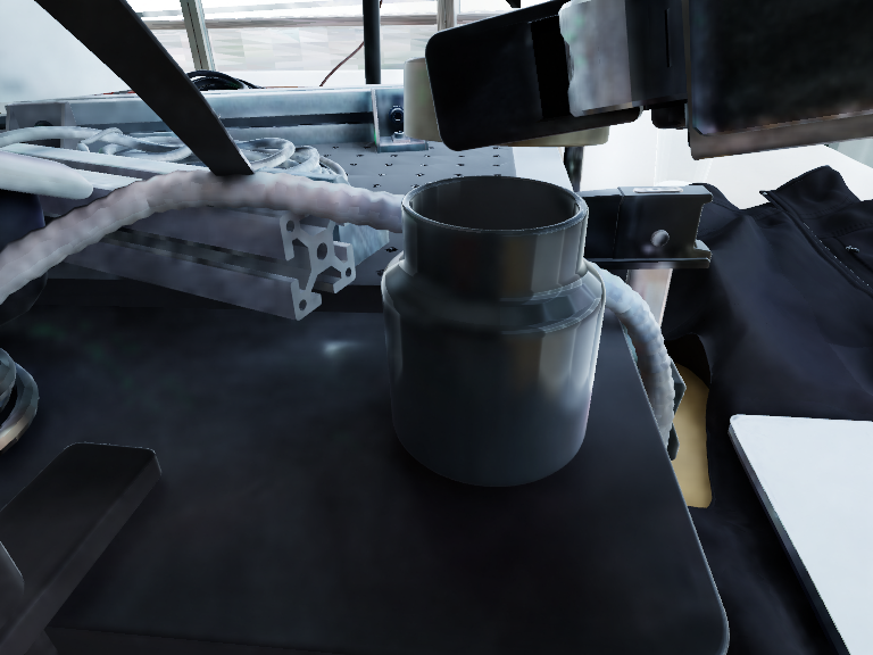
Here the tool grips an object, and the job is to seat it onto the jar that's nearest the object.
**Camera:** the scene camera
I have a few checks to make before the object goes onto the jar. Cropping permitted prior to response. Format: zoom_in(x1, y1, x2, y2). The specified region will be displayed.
zoom_in(300, 0, 690, 390)
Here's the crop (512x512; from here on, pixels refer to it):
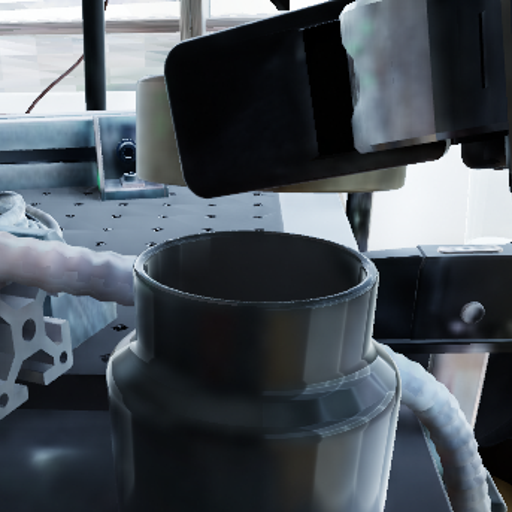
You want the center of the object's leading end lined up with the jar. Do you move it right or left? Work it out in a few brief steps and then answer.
Bottom at [266, 181], jar at [253, 260]
Gap along the axis ≈ 13.3 mm
Pushed straight on, it lands at [264, 252]
Its miss has a component of 10.7 px right
Scale that way ≈ 5.27 px/mm
Offset = 10.7 / 5.27 = 2.0 mm
So: left
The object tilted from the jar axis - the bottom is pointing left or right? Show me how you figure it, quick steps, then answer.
Bottom at [266, 181]
10 mm back along its center line: [270, 122]
If it were straight, that would be at [268, 123]
The difference has a component of 1.7 px right
At about 5.65 px/mm, that's 1.7 / 5.65 = 0.3 mm
Its top leans asin(0.3 / 10) = 2° that way, so its bottom points left
So: left
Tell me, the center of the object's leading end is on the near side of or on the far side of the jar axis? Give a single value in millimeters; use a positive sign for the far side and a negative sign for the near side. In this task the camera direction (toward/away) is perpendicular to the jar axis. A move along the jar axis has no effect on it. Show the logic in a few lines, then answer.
Bottom at [266, 181], jar at [253, 260]
Gap along the axis ≈ 13.3 mm
Pushed straight on, it lands at [264, 252]
Its miss has a component of 8.5 px to the far side
Scale that way ≈ 1.61 px/mm
Offset = 8.5 / 1.61 = 5.3 mm
So: 5.3
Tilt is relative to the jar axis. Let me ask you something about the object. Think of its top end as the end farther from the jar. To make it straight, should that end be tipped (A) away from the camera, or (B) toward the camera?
B
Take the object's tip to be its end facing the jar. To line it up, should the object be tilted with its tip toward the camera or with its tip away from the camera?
Tilt it 8° with its tip away from the camera.
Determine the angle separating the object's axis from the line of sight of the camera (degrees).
86 deg
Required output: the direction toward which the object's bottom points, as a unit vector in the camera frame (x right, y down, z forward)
[-0.02, 0.92, 0.39]
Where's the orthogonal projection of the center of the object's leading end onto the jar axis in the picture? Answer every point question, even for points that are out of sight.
[255, 187]
